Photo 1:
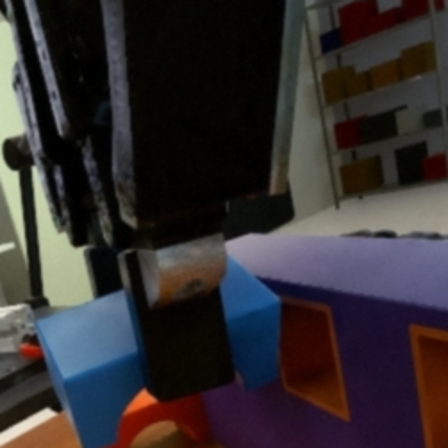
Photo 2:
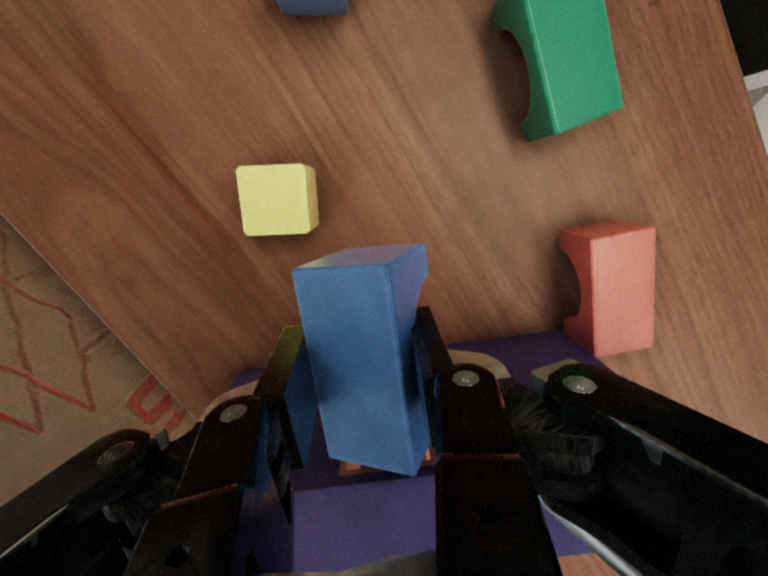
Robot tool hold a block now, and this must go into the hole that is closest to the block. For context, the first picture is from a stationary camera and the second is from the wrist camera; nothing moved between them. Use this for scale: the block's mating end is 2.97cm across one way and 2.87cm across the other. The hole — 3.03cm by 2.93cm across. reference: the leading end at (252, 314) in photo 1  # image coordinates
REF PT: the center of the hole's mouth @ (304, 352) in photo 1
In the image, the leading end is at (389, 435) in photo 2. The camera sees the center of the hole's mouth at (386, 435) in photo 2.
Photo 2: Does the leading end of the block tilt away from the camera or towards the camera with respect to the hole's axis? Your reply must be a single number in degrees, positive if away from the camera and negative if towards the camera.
-1.5

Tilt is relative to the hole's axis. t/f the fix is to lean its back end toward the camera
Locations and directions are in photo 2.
true
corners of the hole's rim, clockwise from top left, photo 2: (351, 415), (420, 406), (430, 460), (345, 470)

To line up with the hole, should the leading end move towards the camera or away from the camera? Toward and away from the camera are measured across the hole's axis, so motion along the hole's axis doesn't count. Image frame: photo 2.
away
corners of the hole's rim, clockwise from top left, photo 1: (268, 298), (326, 312), (344, 413), (286, 385)
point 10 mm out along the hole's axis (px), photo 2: (383, 412)
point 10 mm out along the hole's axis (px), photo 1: (273, 363)
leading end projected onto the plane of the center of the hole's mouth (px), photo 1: (290, 301)
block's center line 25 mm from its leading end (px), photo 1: (173, 344)

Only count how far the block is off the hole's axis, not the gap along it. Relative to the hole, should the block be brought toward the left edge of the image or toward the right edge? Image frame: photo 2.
It should be brought toward the left edge.

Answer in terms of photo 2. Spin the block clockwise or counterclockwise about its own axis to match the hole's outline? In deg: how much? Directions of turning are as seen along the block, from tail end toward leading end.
24.9° counterclockwise

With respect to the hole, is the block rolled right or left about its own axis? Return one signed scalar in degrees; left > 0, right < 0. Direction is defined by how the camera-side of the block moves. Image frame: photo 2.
+24.9

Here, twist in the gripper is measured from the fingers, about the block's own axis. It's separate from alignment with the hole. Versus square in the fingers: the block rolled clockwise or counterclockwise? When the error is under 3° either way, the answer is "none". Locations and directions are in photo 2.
clockwise
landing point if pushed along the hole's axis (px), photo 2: (394, 466)

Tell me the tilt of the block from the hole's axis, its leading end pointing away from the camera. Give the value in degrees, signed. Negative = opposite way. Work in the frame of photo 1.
-0.3
